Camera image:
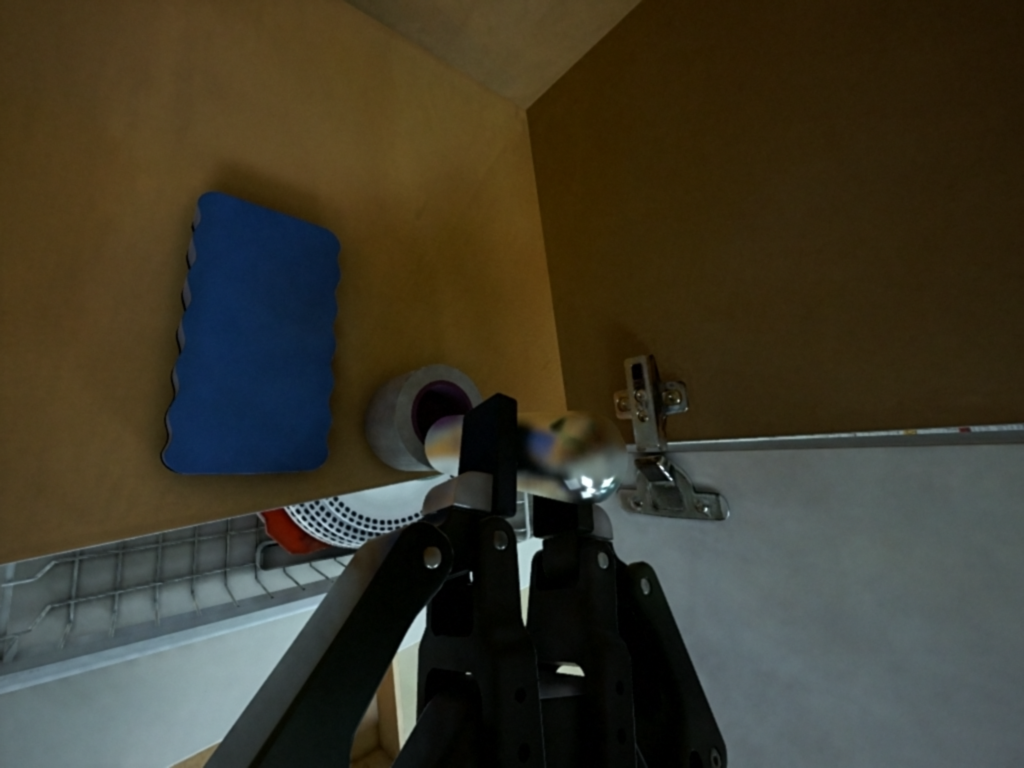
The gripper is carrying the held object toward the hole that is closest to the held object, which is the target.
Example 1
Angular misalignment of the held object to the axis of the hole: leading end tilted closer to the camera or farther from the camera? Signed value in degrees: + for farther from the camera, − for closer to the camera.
8

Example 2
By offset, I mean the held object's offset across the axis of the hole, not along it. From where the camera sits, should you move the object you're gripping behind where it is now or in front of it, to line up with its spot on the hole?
Behind

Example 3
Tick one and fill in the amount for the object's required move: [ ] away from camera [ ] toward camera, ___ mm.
Away from camera, 5.1 mm

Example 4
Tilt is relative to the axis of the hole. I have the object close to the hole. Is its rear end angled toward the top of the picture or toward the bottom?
Bottom

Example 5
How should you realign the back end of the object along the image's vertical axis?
Tilt it up
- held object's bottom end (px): (450, 444)
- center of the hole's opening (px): (444, 416)
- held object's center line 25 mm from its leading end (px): (478, 447)
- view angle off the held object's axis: 26 deg
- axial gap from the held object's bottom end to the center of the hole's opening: 10.1 mm
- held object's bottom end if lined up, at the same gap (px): (456, 414)
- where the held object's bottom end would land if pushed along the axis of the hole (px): (438, 445)
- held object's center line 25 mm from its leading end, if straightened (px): (484, 441)
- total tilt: 9 deg
